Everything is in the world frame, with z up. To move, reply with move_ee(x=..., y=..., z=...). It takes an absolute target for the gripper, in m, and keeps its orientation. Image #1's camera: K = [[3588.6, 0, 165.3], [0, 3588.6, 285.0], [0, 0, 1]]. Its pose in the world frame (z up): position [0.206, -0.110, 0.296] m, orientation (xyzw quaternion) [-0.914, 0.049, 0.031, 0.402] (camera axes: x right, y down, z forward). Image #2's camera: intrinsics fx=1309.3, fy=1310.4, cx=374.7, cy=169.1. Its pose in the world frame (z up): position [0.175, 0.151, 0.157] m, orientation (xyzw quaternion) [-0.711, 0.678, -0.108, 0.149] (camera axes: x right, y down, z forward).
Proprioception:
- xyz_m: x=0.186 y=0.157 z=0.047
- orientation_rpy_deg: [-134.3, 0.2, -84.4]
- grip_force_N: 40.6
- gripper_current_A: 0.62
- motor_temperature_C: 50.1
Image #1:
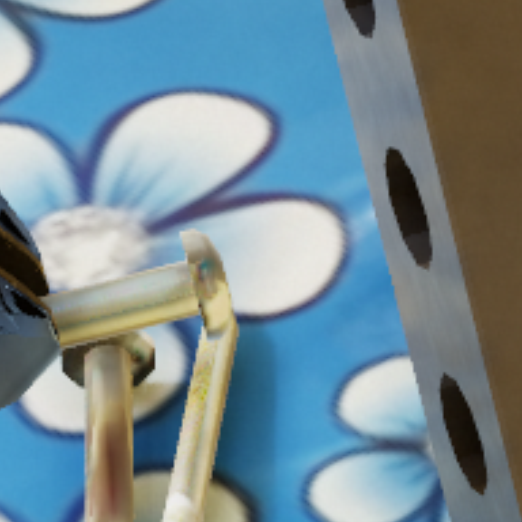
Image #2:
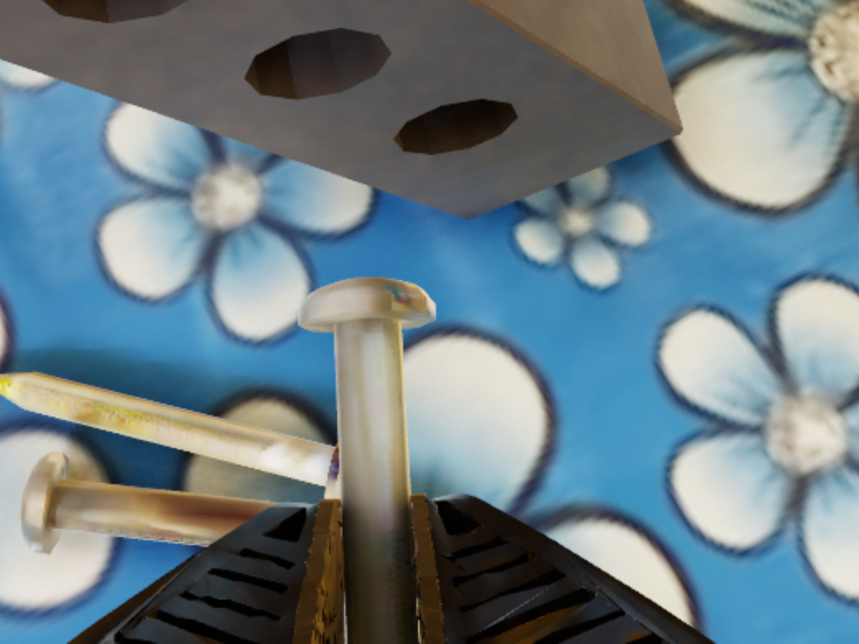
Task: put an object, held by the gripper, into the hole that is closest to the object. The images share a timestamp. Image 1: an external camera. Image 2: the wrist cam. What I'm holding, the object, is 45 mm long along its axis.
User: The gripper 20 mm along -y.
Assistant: move_ee(x=0.186, y=0.137, z=0.047)
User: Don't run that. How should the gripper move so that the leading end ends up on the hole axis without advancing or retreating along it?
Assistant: move_ee(x=0.186, y=0.157, z=0.049)
